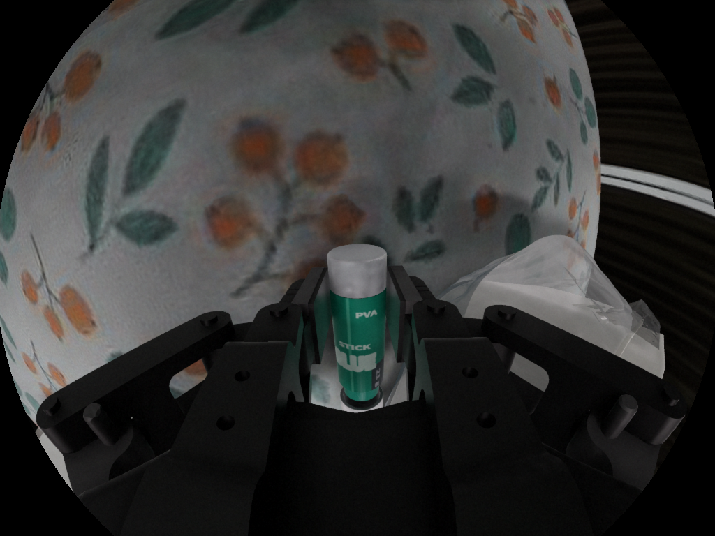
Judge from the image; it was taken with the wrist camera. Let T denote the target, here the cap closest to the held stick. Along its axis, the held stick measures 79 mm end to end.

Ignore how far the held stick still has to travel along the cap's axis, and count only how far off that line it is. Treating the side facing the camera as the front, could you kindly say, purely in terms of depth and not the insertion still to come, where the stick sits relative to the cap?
Behind it

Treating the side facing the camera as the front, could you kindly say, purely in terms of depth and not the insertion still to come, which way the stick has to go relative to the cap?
Toward the front

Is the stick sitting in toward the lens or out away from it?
out
